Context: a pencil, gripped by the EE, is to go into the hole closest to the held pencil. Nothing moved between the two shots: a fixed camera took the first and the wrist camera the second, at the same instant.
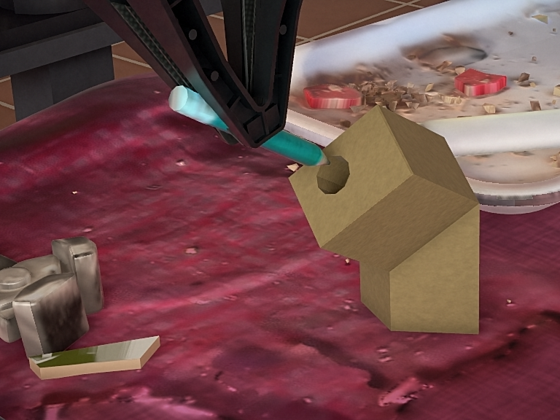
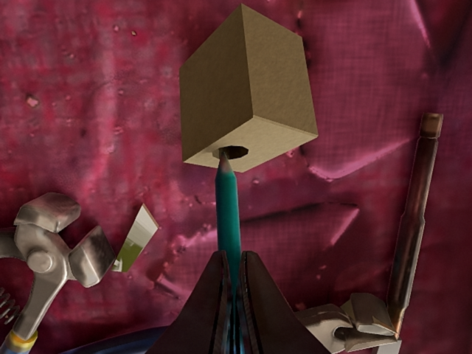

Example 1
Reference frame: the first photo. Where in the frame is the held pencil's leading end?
(329, 163)
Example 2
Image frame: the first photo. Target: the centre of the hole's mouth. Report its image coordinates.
(333, 174)
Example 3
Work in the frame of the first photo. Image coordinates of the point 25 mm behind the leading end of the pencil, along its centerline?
(277, 140)
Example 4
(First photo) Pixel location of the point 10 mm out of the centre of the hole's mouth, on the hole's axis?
(313, 166)
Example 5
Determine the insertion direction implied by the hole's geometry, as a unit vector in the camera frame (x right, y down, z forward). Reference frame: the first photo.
[0.61, 0.22, 0.76]
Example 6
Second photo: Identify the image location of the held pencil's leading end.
(223, 152)
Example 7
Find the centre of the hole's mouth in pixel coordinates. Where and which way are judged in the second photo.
(230, 153)
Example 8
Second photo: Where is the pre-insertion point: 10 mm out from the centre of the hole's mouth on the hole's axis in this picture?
(232, 181)
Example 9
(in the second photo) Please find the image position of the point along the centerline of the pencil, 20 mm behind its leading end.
(226, 213)
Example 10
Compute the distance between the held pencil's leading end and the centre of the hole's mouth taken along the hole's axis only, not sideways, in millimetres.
0.8
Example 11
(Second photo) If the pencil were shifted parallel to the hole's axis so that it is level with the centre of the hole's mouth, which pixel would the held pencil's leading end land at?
(223, 150)
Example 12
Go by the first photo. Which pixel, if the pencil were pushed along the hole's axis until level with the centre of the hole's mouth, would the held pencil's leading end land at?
(330, 163)
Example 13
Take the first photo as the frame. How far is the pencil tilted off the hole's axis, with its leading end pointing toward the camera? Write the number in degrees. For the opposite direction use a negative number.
+1
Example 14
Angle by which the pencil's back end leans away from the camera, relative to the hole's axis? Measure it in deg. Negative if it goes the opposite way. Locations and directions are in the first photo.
+1
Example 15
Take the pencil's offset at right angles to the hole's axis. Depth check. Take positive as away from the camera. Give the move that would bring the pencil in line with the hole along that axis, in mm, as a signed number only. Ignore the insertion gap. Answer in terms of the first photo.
-2.5
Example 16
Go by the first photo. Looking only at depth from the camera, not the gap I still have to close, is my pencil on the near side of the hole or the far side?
It's on the far side.
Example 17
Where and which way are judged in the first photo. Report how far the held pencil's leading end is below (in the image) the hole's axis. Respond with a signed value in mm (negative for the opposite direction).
-2.8
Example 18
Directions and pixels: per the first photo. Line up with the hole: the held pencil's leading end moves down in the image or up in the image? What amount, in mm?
2.8 mm down
